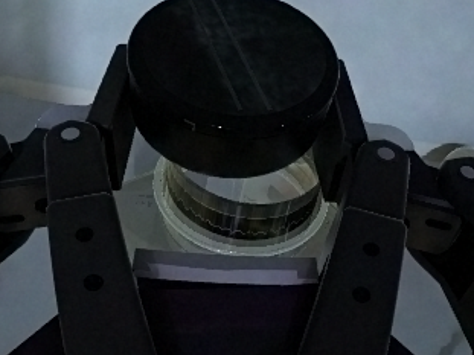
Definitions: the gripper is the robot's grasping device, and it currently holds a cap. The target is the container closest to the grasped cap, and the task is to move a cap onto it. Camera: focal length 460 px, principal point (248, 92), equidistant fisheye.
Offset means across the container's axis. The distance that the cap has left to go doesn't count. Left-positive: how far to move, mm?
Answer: -9 mm
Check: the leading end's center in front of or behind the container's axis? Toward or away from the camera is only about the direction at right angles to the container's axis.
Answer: Behind
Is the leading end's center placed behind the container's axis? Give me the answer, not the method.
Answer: Yes
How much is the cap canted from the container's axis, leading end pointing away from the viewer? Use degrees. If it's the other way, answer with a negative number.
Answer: 11
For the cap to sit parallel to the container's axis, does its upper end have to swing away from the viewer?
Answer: Yes
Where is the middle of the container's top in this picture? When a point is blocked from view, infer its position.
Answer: (250, 145)
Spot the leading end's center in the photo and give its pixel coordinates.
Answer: (227, 98)
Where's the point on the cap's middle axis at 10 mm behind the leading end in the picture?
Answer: (231, 72)
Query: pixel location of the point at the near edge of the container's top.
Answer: (241, 207)
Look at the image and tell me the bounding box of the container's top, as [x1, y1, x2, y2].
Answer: [166, 96, 331, 208]
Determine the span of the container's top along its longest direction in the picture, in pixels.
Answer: 167 px
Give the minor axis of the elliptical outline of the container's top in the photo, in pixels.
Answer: 109 px
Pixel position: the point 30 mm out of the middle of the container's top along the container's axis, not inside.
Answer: (267, 56)
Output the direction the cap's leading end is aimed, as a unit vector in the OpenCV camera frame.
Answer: [-0.14, 0.69, 0.71]
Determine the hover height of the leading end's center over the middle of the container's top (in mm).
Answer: 13 mm
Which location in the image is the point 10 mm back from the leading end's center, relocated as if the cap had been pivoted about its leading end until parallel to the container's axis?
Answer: (231, 68)
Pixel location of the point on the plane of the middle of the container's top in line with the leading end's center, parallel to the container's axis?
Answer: (222, 132)
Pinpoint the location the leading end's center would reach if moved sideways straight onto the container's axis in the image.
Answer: (256, 110)
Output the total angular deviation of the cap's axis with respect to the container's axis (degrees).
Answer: 11°
